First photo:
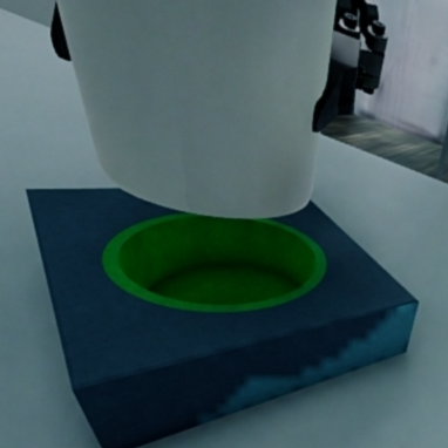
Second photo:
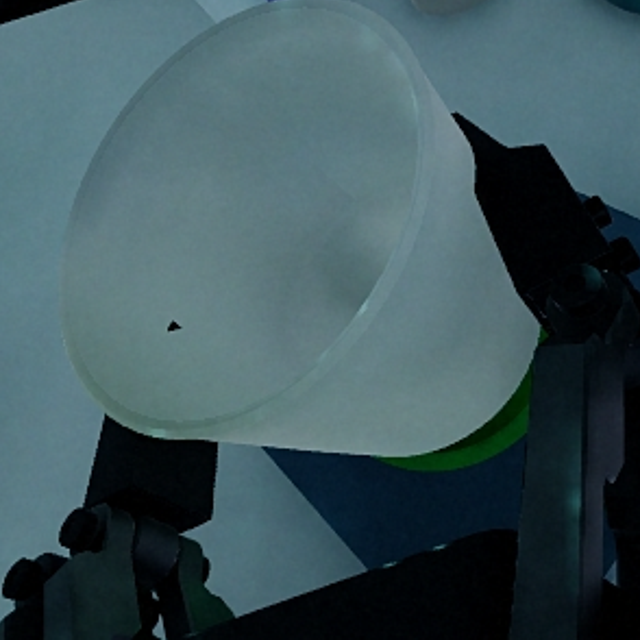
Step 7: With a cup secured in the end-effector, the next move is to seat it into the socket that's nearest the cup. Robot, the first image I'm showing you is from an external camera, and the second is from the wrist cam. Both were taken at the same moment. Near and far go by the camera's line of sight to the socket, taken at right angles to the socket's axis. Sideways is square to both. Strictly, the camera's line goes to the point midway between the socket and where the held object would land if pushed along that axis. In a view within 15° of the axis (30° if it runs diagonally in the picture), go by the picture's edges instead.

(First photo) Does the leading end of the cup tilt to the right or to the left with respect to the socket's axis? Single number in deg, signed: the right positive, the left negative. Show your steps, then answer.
Leading end at (218, 181)
50 mm back along its center line: (211, 41)
If it were straight, that would be at (202, 39)
The difference has a component of 9.7 px to the right
At about 3.41 px/mm, that's 9.7 / 3.41 = 2.8 mm
Its tail end leans asin(2.8 / 50) = 3° that way, so its leading end points to the left
Answer: -3

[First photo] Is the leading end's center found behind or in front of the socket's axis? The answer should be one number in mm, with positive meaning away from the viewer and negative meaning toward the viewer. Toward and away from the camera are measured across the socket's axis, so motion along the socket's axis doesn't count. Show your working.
The first photo: leading end at (218, 181), socket at (227, 254)
The second photo: leading end at (403, 310), socket at (427, 324)
Let g be the gap along the axis, d the offset away from the first photo's camera, and s the offset to the right in the first photo
s ≈ -0.4 mm
In the first photo it looks 30.7 mm out along the axis: 0.87 g + 0.5 d = 30.7
In the second photo it looks 7.4 mm out along the axis: 0.45 g - 0.87 d + 0.19 s = 7.4
Solving: g = 31.0 mm, d = 7.4 mm
Answer: 7.4
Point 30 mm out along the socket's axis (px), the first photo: (220, 191)
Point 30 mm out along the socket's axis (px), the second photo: (390, 294)
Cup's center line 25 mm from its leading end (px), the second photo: (359, 283)
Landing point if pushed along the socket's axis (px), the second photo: (442, 340)
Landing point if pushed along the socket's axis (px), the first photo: (225, 246)

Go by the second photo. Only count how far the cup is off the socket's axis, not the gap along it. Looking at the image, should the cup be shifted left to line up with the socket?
Yes

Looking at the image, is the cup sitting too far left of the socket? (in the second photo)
No

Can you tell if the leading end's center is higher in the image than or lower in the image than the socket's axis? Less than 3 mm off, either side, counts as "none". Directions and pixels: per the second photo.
Lower

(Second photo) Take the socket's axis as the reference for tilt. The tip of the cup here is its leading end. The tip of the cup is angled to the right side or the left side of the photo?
It is angled to the right side.

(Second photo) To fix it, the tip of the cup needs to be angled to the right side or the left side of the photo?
It needs to be angled to the left side.
